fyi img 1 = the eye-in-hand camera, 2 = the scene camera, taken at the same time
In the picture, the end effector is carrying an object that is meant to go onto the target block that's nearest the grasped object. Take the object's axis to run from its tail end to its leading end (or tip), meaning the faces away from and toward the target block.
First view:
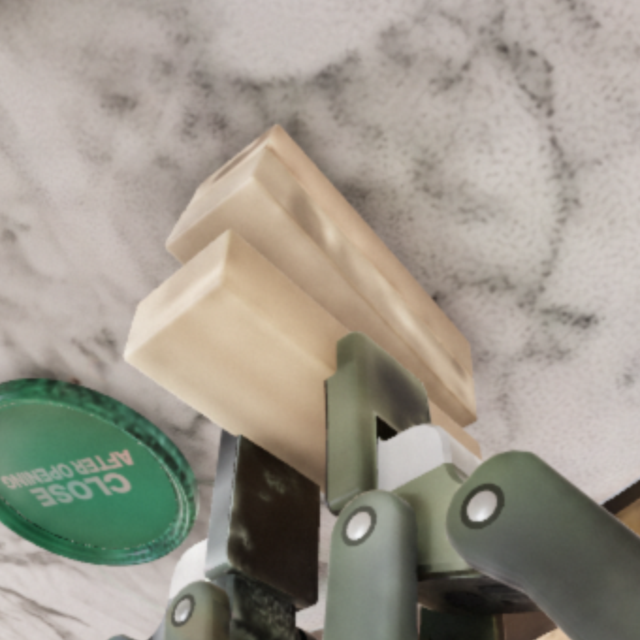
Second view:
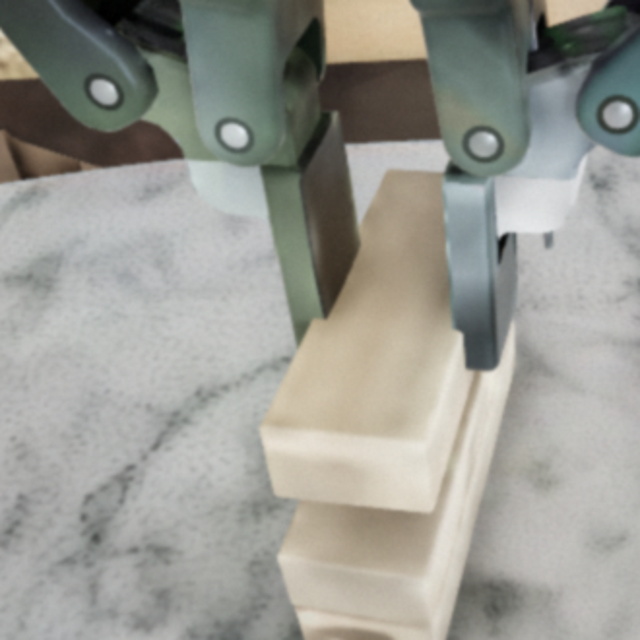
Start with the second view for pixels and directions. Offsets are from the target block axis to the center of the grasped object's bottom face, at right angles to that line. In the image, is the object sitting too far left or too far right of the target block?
Right

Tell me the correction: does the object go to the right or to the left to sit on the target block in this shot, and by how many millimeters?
To the left, 1 millimeter

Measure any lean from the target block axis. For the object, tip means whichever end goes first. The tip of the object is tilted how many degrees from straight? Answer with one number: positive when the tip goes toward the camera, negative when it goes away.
+7°

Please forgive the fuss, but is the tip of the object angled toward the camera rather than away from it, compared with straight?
Yes
